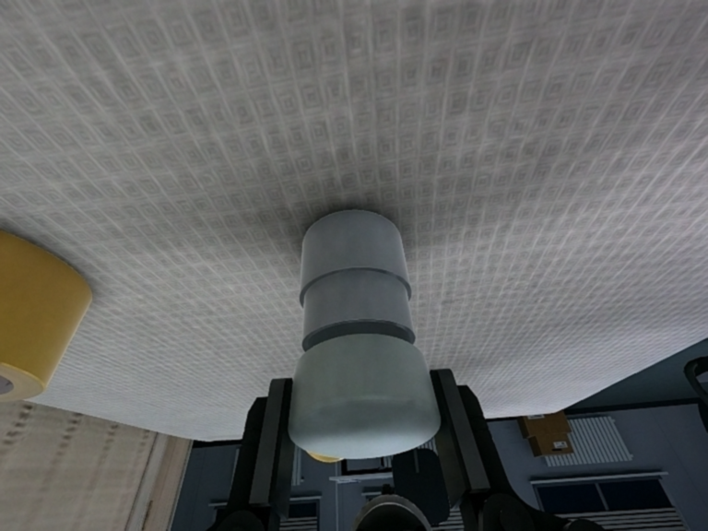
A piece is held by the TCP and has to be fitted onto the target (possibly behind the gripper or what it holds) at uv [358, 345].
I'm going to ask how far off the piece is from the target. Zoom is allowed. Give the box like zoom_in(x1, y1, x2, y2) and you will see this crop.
zoom_in(220, 240, 440, 460)
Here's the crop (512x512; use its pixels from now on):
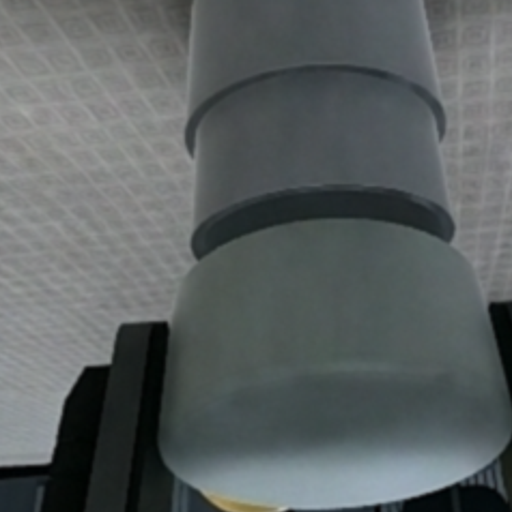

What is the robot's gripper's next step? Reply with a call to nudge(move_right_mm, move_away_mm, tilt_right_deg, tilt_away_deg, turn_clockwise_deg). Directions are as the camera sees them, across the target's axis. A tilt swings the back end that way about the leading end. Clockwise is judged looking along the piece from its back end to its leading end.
nudge(0.0, -4.6, 0, 12, 0)

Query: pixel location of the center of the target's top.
[323, 245]

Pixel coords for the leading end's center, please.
[327, 310]

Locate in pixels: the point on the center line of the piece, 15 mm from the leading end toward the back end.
[334, 400]

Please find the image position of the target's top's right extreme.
[455, 235]

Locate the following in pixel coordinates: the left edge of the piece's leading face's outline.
[174, 320]

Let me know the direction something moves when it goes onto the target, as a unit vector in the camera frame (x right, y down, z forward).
[-0.06, -0.80, 0.60]

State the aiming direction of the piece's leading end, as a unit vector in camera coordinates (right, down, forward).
[-0.05, -0.66, 0.75]

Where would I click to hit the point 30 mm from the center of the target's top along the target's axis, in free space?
[337, 440]

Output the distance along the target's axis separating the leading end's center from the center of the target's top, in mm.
9.7

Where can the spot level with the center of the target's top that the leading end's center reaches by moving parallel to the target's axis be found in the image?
[324, 255]
